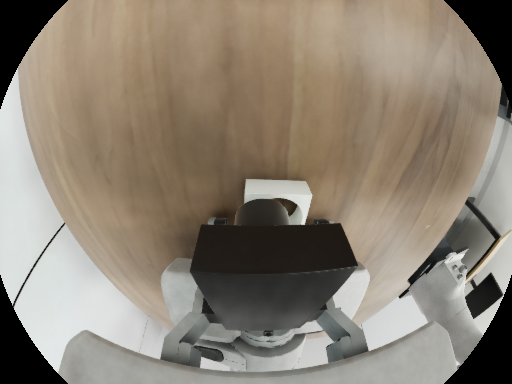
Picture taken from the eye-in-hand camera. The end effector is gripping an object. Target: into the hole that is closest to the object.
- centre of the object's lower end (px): [261, 218]
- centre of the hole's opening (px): [275, 220]
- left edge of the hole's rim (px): [248, 222]
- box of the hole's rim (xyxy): [249, 198, 302, 238]
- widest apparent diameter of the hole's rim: 54 px
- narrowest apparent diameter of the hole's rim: 39 px
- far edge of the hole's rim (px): [276, 237]
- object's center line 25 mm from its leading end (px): [263, 248]
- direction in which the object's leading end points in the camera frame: [-0.01, -0.60, 0.80]
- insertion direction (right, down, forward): [-0.01, -0.56, 0.83]
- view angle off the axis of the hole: 43°
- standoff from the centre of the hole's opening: 9.6 mm
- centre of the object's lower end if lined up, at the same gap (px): [277, 229]
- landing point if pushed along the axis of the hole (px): [261, 209]
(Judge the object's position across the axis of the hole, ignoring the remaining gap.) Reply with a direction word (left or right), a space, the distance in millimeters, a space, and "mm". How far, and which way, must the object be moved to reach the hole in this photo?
right 10.0 mm
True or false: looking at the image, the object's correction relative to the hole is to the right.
True
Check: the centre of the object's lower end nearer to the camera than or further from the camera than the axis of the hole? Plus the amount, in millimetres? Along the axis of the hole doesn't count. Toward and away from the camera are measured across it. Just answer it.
11.5 mm nearer
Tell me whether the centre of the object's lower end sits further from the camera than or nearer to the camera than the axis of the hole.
nearer
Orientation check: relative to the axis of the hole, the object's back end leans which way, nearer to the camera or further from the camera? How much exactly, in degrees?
3° further
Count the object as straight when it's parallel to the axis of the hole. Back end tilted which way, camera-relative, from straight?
Away from the camera.
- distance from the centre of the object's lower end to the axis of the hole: 15.2 mm
